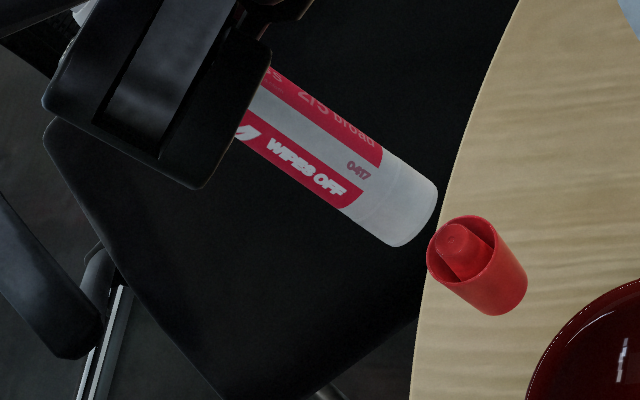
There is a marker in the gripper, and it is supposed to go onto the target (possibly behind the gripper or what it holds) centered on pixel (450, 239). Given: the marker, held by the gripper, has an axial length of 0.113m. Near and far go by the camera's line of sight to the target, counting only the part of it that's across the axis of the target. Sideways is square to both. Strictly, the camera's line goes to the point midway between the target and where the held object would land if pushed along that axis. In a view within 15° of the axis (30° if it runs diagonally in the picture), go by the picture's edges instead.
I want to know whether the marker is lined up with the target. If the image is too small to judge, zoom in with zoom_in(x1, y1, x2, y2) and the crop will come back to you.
zoom_in(270, 70, 500, 300)
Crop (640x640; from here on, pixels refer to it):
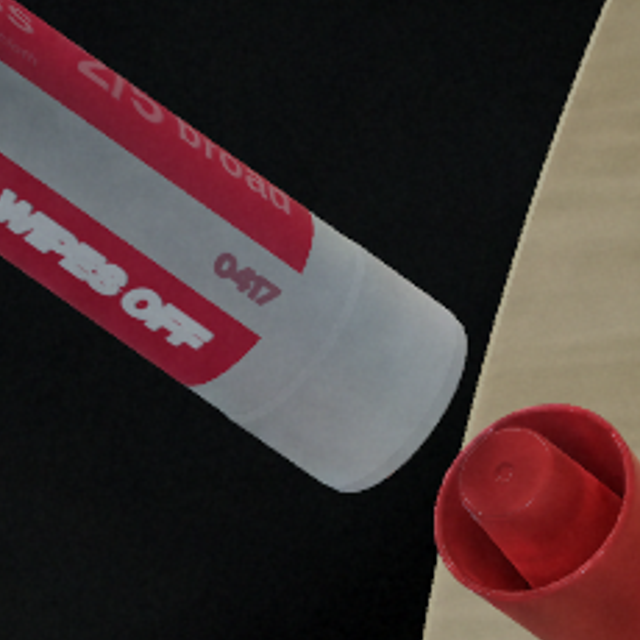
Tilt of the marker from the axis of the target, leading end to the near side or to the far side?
Near side
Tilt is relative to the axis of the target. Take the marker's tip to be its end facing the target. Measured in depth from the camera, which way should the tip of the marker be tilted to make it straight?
Away from the camera
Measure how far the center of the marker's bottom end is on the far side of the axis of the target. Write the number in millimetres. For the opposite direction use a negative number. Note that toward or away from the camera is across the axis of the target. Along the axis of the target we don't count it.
8
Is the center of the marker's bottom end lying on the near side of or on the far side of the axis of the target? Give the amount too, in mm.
Far side, 8 mm
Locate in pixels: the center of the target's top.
(502, 472)
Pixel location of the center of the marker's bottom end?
(398, 405)
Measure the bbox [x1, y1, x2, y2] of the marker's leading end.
[327, 315, 470, 496]
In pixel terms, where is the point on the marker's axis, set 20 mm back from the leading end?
(219, 279)
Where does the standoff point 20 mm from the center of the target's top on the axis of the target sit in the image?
(390, 366)
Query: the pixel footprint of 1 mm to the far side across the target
9.2
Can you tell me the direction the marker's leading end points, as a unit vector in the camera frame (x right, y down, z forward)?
[0.77, 0.53, 0.36]
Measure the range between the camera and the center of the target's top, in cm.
34.2 cm
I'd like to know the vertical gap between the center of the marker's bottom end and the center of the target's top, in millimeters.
6 mm
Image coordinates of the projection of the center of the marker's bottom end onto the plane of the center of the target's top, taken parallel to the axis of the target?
(431, 437)
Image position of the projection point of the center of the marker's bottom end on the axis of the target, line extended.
(469, 440)
